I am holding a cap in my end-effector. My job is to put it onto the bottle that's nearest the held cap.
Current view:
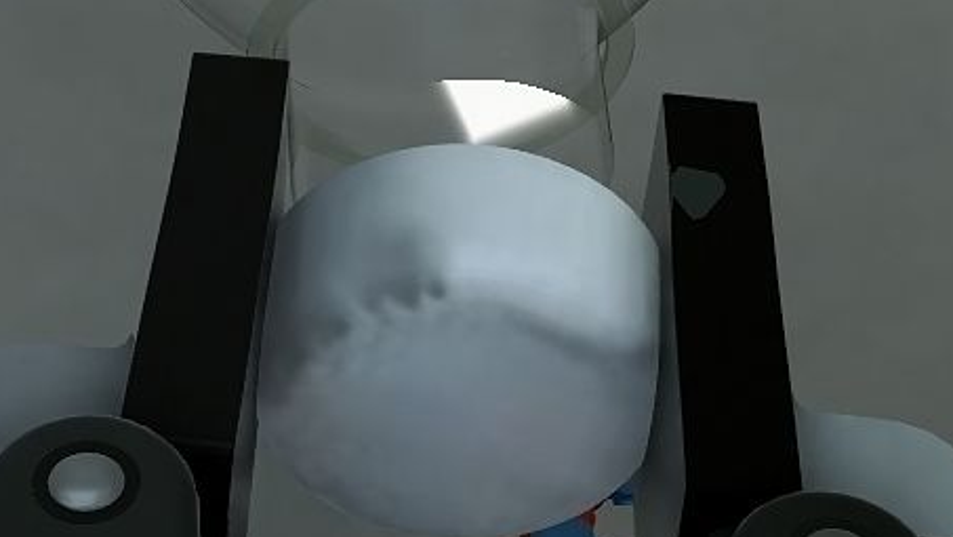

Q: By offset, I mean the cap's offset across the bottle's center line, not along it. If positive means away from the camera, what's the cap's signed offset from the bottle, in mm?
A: +7.3 mm
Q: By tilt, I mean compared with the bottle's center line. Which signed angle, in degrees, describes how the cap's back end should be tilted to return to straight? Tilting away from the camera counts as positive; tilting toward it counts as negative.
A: +12°
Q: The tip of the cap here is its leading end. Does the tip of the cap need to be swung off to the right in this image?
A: No.
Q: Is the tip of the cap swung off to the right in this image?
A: Yes.
